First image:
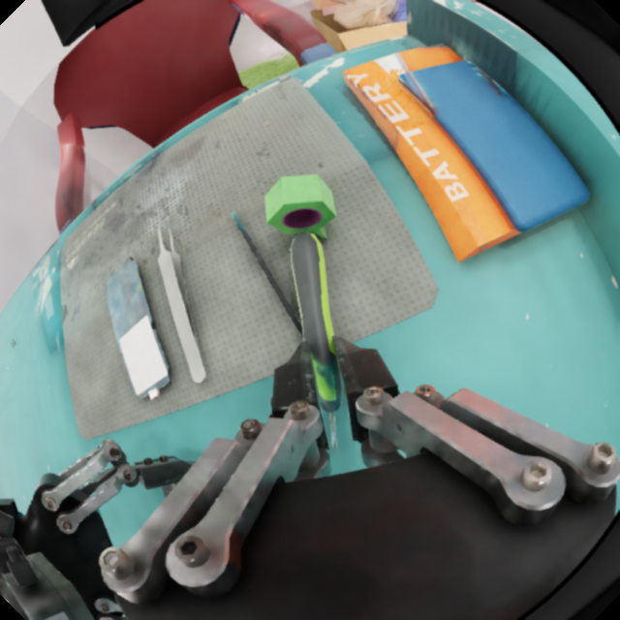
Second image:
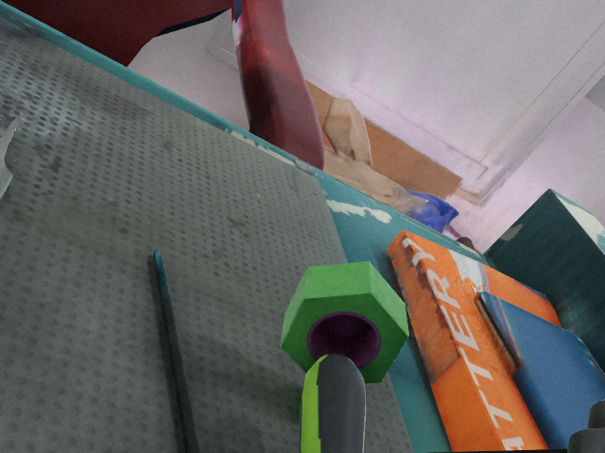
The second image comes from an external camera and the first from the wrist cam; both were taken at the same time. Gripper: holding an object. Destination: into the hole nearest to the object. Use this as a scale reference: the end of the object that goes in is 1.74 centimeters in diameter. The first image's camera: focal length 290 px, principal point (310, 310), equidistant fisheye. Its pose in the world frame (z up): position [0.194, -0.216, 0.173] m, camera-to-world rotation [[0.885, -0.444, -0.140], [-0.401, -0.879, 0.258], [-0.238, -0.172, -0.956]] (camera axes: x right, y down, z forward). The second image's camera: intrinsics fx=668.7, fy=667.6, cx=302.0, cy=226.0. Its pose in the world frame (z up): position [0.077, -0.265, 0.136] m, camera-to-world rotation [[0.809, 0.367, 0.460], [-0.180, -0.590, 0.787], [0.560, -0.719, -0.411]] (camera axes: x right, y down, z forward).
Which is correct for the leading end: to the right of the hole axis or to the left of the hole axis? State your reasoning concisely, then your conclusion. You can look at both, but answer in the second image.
Leading end at (334, 367), hole at (344, 342)
Gap along the axis ≈ 9.1 mm
Pushed straight in, it lands at (335, 348)
Its miss has a component of 8.8 px to the left
Scale that way ≈ 3.35 px/mm
Offset = 8.8 / 3.35 = 2.6 mm
=> Left

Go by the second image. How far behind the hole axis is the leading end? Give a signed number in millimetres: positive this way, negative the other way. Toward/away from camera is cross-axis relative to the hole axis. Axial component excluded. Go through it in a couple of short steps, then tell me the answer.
The second image: leading end at (334, 367), hole at (344, 342)
The first image: leading end at (304, 236), hole at (302, 219)
Let g be the gap along the axis, d the offset away from the second image's camera, and s the offset to the right in the second image
s ≈ -2.6 mm
In the second image it looks 7.3 mm out along the axis: 0.61 g + 0.8 d + 0.01 s = 7.3
In the first image it looks 9.6 mm out along the axis: 0.87 g + 0.35 d - 0.36 s = 9.6
Solving: g = 9.1 mm, d = 2.3 mm
=> 2.3

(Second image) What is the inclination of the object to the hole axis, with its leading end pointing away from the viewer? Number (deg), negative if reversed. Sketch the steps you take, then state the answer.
If it were straight, the object would be seen about 39° from end-on
It's seen about 40° from end-on
Its rear end leans 40 - 39 = 1° away from the viewer, so its leading end points toward the viewer
=> -1

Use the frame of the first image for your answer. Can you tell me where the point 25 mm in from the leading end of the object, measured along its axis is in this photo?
(310, 279)

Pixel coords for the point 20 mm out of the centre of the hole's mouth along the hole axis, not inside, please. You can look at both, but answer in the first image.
(306, 251)

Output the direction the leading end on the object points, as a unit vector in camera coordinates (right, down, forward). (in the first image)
[-0.14, -0.97, 0.20]

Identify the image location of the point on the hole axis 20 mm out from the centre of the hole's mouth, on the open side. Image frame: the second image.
(343, 387)

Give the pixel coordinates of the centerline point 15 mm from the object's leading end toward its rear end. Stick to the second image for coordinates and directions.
(333, 404)

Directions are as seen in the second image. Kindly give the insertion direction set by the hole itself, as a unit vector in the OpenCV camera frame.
[0.06, -0.46, 0.89]

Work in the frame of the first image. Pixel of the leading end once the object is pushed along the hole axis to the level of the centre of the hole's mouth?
(302, 222)
